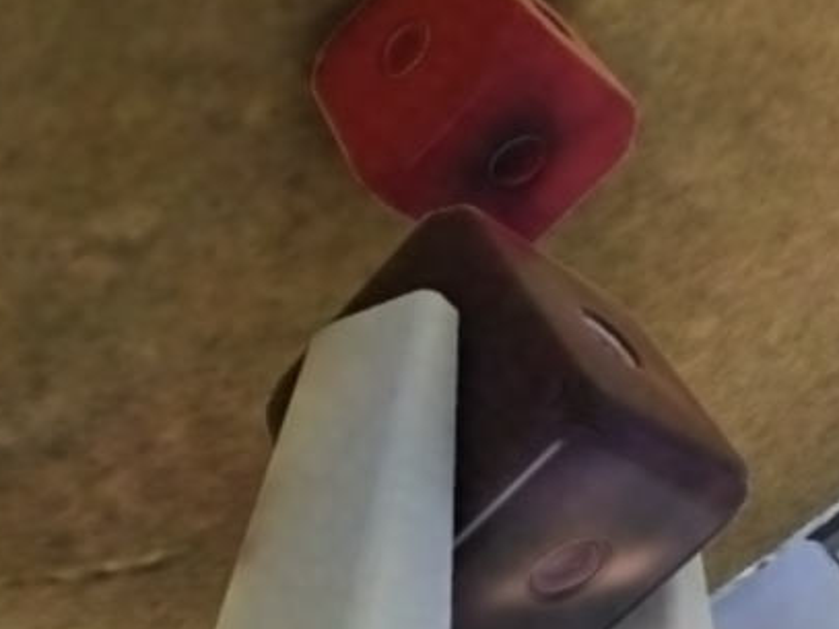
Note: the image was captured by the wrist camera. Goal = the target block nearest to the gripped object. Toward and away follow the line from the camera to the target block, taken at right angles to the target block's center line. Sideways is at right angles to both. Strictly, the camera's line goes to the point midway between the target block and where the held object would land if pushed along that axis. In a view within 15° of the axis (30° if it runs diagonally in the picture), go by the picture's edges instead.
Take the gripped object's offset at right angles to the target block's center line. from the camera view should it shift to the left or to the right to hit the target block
to the right
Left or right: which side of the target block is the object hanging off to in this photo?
left
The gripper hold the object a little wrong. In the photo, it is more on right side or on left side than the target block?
Left side
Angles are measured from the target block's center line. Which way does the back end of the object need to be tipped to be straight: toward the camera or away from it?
The back end needs to be tipped away from the camera.
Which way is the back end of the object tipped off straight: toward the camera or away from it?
The back end is tipped toward the camera.
